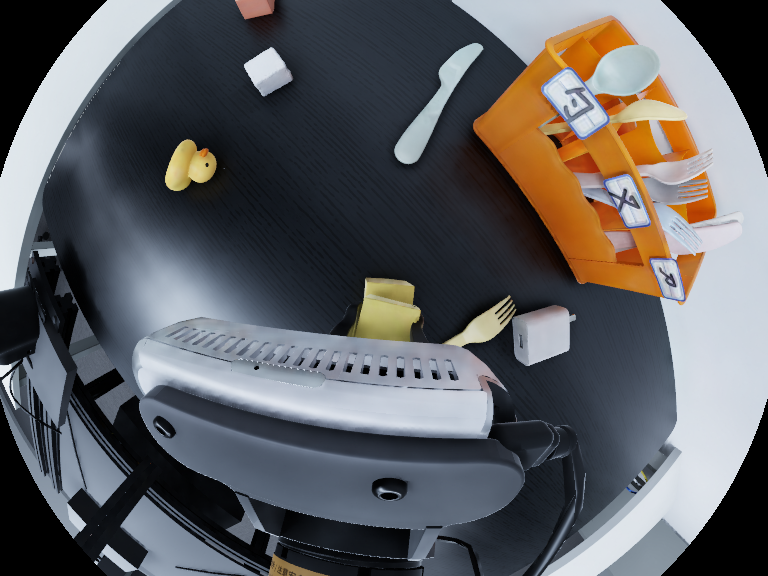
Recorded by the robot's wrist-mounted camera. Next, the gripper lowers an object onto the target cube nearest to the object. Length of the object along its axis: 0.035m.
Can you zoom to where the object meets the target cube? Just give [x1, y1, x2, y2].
[330, 280, 450, 400]
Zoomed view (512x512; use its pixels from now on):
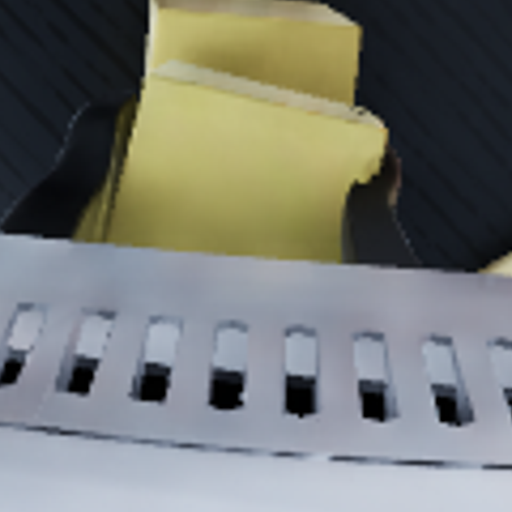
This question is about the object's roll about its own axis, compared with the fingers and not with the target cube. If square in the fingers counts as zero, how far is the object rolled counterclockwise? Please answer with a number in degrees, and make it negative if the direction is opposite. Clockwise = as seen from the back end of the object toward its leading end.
-8.6
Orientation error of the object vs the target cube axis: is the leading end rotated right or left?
right
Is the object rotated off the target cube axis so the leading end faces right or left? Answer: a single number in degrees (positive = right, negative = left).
5.3
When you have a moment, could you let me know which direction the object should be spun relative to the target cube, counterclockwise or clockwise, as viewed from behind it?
Counterclockwise
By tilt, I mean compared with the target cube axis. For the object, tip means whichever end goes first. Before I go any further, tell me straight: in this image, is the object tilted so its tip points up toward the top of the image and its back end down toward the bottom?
No
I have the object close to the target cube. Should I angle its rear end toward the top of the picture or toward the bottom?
Bottom
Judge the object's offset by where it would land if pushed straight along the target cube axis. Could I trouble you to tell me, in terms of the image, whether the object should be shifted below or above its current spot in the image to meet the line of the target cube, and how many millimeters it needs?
Above, 9.7 mm
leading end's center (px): (246, 183)
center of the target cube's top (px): (249, 119)
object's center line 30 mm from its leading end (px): (242, 217)
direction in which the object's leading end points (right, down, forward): [0.03, -0.03, 1.00]
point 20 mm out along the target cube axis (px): (259, 146)
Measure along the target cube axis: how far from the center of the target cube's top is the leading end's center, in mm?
Can't tell exactly when looking along the axis: about 0 to 18 mm. A look from the side would settle it.
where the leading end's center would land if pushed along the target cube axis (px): (244, 175)
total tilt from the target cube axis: 8.0°
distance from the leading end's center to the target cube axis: 9.7 mm
